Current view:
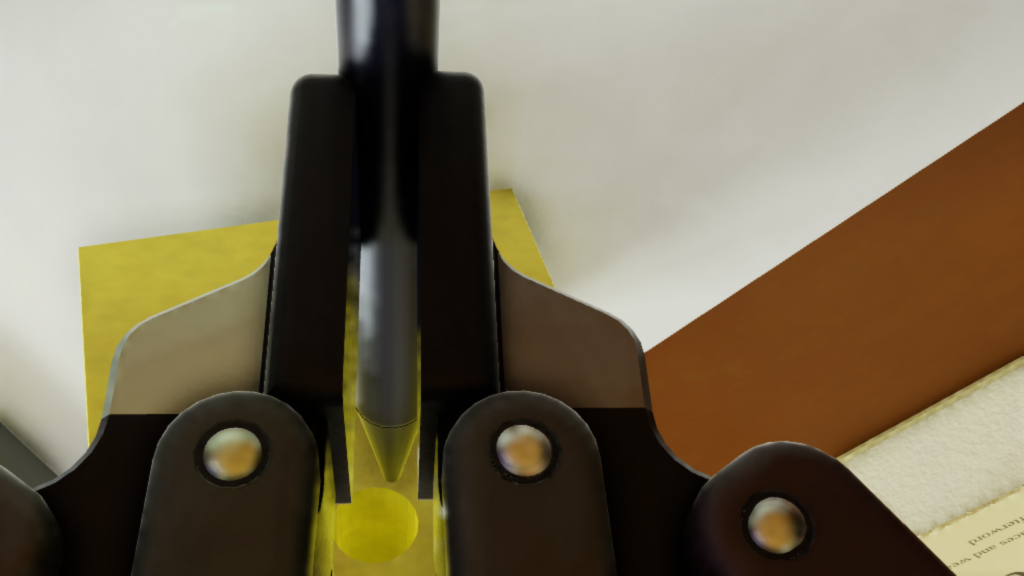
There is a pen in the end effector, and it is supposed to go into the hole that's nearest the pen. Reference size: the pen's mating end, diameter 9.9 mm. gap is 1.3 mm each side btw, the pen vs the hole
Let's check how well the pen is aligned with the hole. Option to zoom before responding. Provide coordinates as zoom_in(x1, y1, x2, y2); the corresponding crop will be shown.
zoom_in(280, 290, 560, 570)
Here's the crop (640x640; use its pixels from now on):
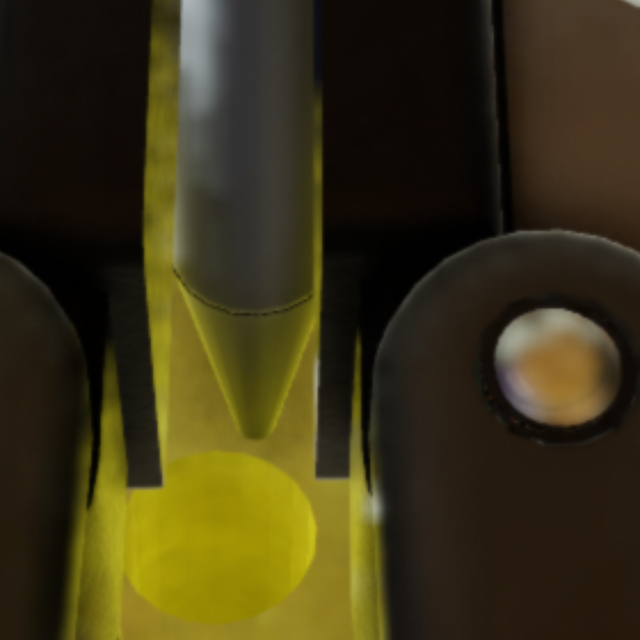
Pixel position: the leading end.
(256, 424)
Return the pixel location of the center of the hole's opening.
(217, 535)
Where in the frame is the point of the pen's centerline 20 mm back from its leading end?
(254, 236)
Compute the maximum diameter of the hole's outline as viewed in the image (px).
199
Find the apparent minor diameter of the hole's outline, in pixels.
171
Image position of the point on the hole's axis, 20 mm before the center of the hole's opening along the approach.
(215, 353)
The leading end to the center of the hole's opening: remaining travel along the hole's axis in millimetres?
3.3 mm
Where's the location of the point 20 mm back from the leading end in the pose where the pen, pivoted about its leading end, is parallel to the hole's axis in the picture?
(258, 234)
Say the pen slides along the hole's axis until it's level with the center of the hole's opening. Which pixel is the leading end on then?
(255, 452)
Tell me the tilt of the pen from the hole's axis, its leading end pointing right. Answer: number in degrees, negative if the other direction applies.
0.6
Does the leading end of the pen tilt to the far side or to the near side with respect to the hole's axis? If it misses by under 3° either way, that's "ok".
ok
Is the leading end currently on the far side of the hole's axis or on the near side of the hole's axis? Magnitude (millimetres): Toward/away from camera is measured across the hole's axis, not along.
6.2 mm to the far side
